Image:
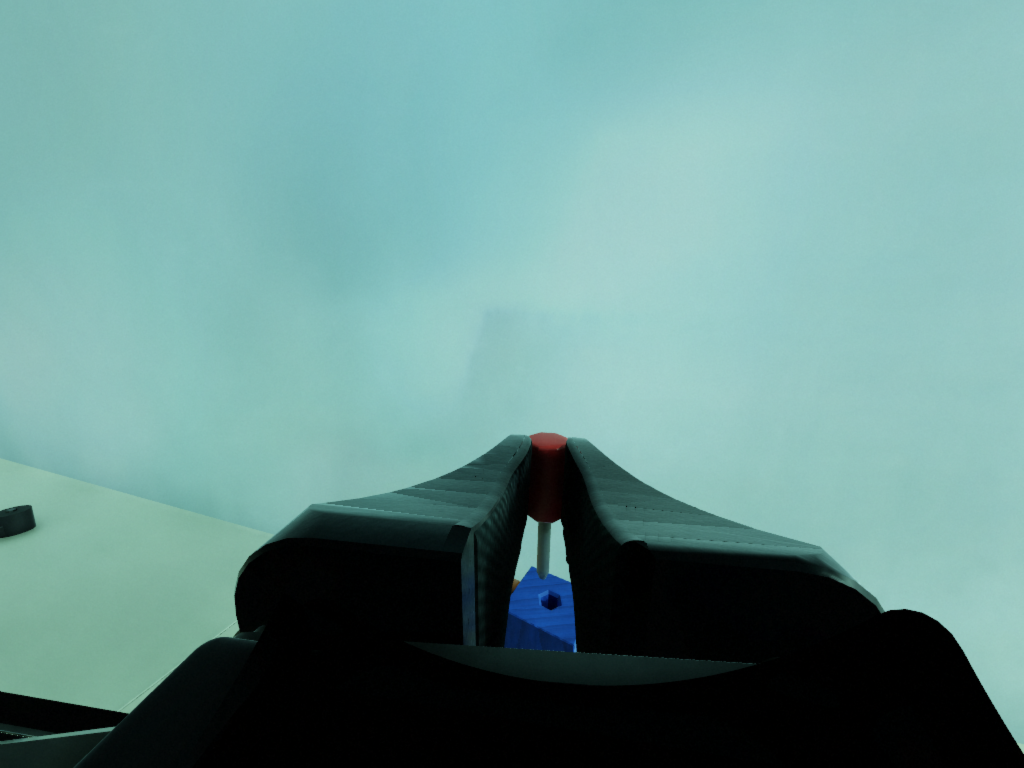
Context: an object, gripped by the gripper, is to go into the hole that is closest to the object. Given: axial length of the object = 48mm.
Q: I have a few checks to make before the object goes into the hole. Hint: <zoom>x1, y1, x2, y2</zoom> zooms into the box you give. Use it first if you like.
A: <zoom>460, 490, 630, 660</zoom>
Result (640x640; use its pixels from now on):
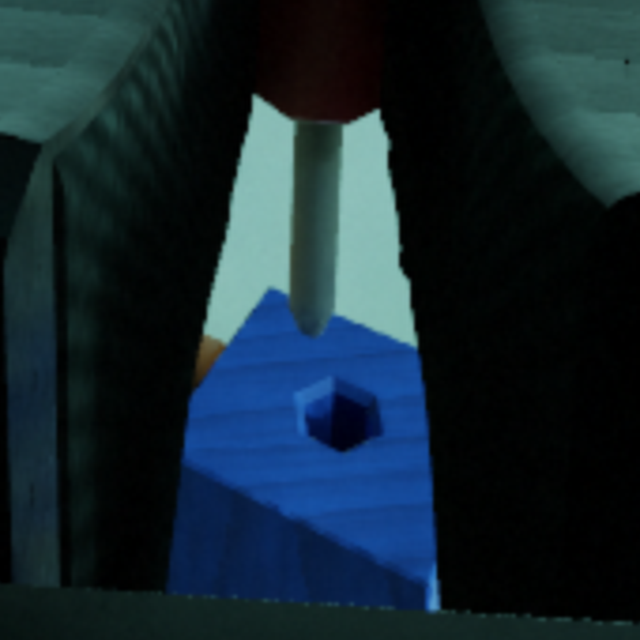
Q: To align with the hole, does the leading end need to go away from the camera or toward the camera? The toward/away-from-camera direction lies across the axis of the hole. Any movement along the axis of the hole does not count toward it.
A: toward
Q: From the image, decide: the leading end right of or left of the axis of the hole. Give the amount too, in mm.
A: 3 mm left
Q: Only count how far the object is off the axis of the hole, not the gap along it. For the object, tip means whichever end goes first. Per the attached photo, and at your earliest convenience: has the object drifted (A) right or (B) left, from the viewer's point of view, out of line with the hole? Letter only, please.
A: B
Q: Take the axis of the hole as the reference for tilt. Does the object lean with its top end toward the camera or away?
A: toward
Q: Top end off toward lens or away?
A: toward
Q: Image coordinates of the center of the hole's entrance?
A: [339, 413]
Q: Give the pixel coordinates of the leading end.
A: [310, 329]
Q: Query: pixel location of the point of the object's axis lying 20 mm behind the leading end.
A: [318, 124]
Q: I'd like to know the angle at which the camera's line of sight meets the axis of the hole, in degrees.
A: 48
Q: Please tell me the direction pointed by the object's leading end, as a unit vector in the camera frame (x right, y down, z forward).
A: [-0.01, 0.98, 0.20]
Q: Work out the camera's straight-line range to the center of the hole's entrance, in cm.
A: 12.7 cm
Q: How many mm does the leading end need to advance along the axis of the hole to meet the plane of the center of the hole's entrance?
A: 6 mm
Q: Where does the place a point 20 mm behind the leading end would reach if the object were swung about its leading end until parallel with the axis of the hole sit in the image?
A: [320, 118]
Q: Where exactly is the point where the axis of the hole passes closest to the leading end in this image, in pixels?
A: [342, 348]
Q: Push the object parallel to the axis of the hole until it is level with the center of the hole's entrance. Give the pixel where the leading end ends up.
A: [307, 394]
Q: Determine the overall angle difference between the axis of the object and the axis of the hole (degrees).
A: 3
